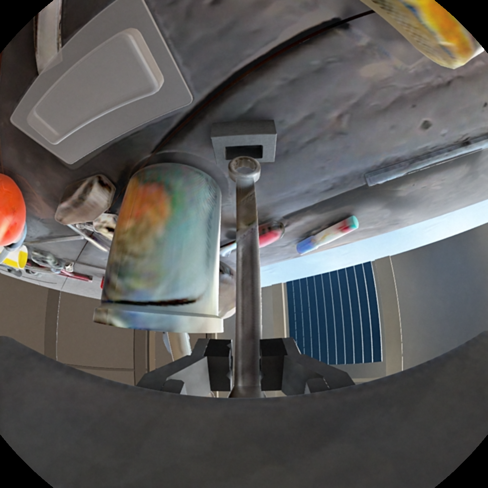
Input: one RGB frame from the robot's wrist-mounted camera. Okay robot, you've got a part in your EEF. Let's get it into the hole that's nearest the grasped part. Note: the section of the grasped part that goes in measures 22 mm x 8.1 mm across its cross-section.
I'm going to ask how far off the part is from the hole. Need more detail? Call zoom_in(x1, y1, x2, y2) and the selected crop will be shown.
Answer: zoom_in(160, 120, 300, 260)
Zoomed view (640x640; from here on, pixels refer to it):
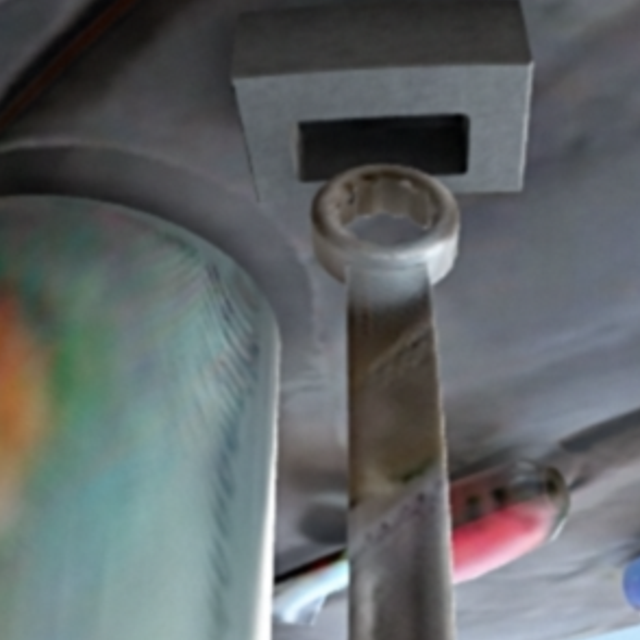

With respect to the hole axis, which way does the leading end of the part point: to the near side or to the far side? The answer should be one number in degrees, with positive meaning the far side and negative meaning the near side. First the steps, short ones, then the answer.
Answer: If it were straight, the part would be seen about 45° from end-on
It's seen about 40° from end-on
Its back end leans 45 - 40 = 5° to the near side, so its leading end points to the far side
So: +5

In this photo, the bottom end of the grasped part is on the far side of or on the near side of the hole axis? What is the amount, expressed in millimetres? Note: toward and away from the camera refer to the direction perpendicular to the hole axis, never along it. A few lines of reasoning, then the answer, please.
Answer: Leading end at (381, 181), hole at (380, 148)
Gap along the axis ≈ 1.7 mm
Pushed straight in, it lands at (381, 174)
Its miss has a component of 26.3 px to the far side
Scale that way ≈ 4.46 px/mm
Offset = 26.3 / 4.46 = 5.9 mm
So: 5.9 mm to the far side

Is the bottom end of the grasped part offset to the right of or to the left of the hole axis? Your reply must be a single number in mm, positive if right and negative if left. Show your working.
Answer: Leading end at (381, 181), hole at (380, 148)
Gap along the axis ≈ 1.7 mm
Pushed straight in, it lands at (381, 174)
Its miss has a component of 0.0 px right
Scale that way ≈ 6.41 px/mm
Offset = 0.0 / 6.41 = 0.0 mm
So: 0.0

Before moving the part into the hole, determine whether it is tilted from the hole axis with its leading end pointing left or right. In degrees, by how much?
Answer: 1° right

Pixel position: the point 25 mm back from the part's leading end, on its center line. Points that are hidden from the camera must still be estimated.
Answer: (382, 293)

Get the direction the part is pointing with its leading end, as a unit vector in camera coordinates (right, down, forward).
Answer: [-0.01, -0.88, 0.47]

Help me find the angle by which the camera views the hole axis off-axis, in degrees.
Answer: 43
